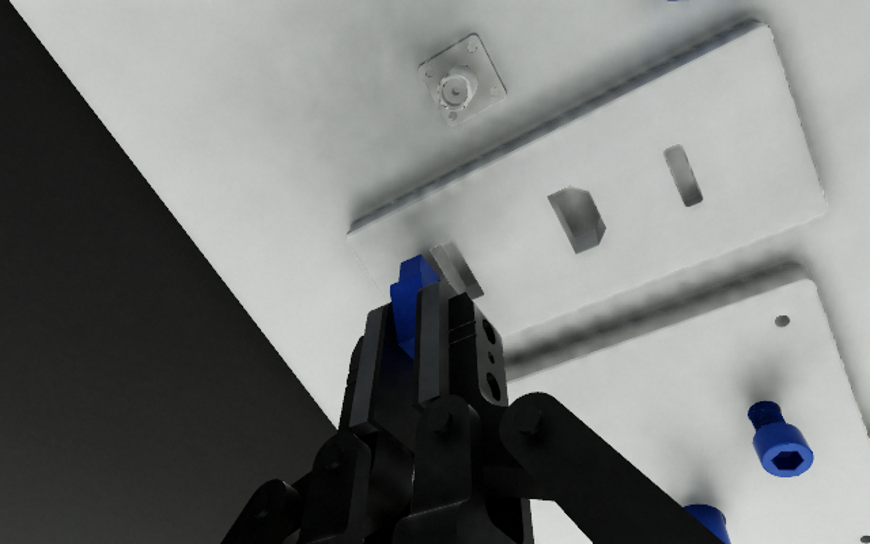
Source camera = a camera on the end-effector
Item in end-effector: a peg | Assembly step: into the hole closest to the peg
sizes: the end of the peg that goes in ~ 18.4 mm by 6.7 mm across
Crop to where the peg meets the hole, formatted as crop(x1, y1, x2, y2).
crop(330, 200, 520, 390)
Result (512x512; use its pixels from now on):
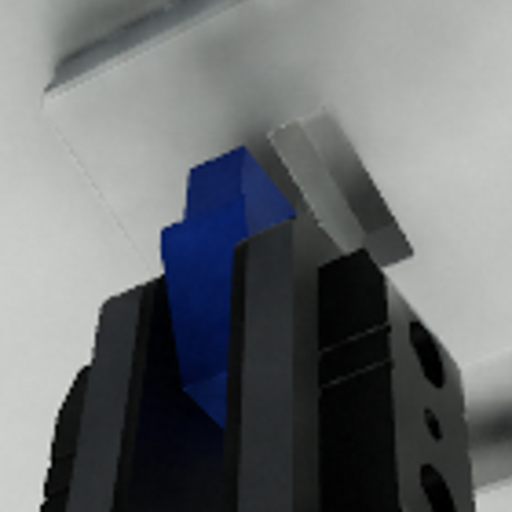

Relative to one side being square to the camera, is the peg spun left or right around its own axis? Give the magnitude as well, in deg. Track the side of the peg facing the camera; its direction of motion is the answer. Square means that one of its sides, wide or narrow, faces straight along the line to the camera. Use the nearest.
left, 33°
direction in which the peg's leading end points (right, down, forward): [0.03, -0.67, 0.74]

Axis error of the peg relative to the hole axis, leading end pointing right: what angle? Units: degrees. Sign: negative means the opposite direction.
-11

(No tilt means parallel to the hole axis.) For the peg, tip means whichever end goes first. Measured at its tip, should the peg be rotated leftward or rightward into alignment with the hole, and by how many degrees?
Rightward, 11°
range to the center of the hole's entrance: 16.7 cm
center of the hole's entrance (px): x=342, y=195
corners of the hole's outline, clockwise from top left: x=266, y=134, x=328, y=105, x=416, y=254, x=355, y=280

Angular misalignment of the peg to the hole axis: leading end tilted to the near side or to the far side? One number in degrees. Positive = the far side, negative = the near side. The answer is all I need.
-12

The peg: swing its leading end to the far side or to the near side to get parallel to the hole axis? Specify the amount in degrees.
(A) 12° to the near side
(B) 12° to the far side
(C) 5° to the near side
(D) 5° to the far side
B

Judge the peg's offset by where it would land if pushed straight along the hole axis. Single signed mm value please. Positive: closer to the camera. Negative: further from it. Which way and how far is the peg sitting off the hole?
-2.8

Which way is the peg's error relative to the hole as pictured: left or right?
Left

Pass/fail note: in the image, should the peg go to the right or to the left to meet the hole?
To the right
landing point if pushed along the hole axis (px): x=269, y=195
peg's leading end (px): x=262, y=215
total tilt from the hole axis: 16°
